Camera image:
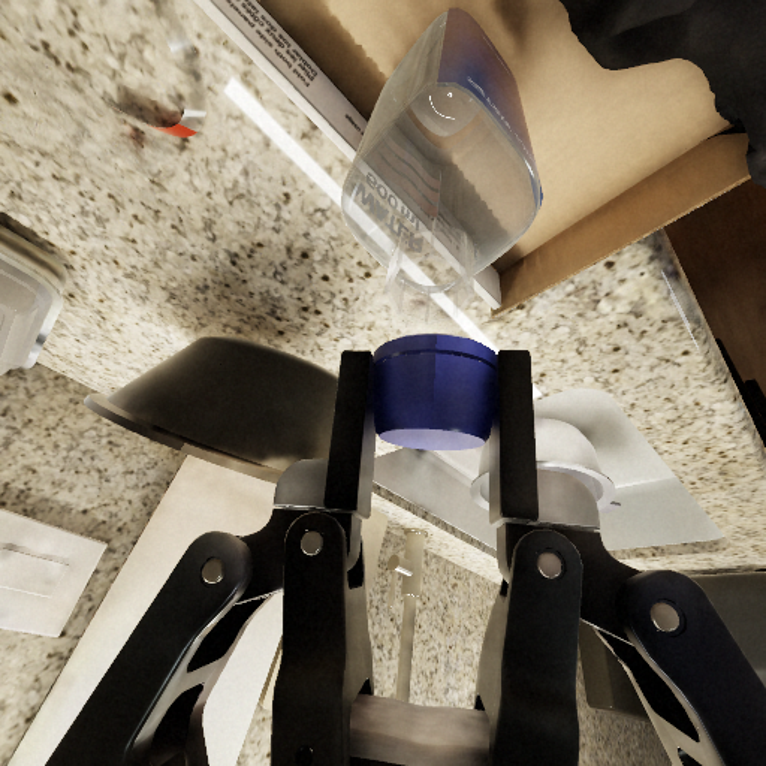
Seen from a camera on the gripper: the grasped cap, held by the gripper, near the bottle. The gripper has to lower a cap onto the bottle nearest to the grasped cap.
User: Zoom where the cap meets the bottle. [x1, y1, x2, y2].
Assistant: [300, 190, 610, 500]
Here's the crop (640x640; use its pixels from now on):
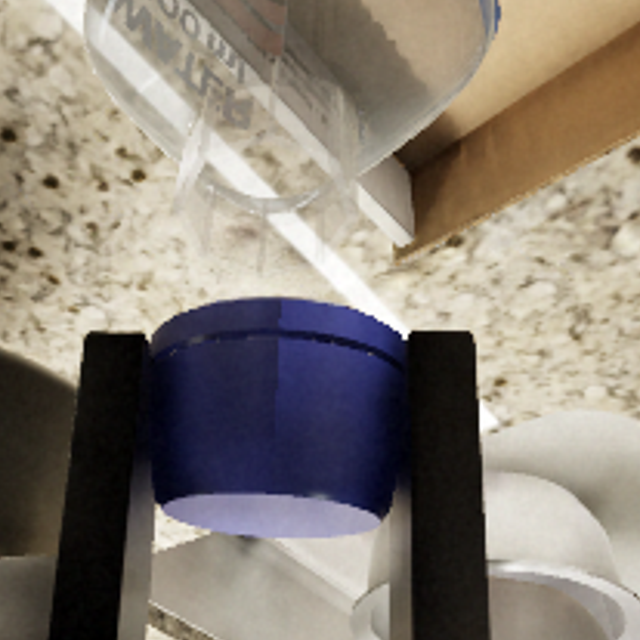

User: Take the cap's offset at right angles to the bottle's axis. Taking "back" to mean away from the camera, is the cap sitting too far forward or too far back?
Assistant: too far back

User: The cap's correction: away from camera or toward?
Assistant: Toward the camera.

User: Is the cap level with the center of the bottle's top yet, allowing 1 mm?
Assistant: No

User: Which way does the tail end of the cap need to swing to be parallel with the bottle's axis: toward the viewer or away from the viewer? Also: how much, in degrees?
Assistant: 19° toward

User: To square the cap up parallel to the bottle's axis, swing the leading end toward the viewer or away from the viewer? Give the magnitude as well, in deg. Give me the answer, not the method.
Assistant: 19° away

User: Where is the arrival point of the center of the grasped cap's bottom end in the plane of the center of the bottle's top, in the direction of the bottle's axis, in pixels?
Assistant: [285, 220]

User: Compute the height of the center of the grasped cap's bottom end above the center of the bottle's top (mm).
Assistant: 24.1

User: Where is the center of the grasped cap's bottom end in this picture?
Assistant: [276, 347]

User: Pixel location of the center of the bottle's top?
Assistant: [263, 212]

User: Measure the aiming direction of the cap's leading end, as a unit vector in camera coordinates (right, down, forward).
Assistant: [0.09, -0.94, 0.32]
